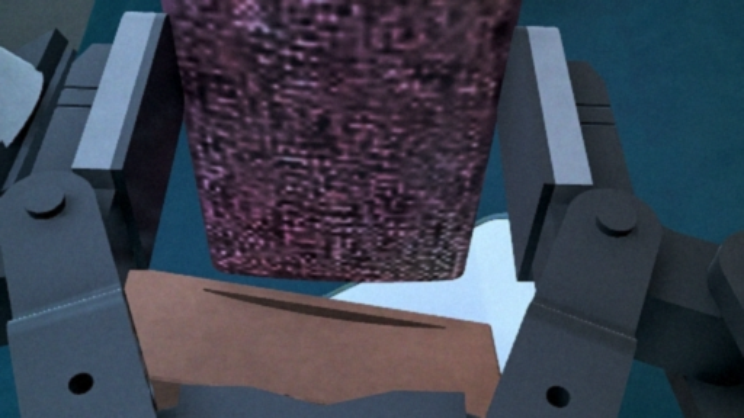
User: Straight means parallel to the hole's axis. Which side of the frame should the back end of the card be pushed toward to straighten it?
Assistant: Right
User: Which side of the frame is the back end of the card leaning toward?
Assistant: Left
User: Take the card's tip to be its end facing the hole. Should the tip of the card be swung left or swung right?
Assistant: It should be swung left.
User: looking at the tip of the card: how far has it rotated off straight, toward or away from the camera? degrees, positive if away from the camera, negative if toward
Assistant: +19.7°
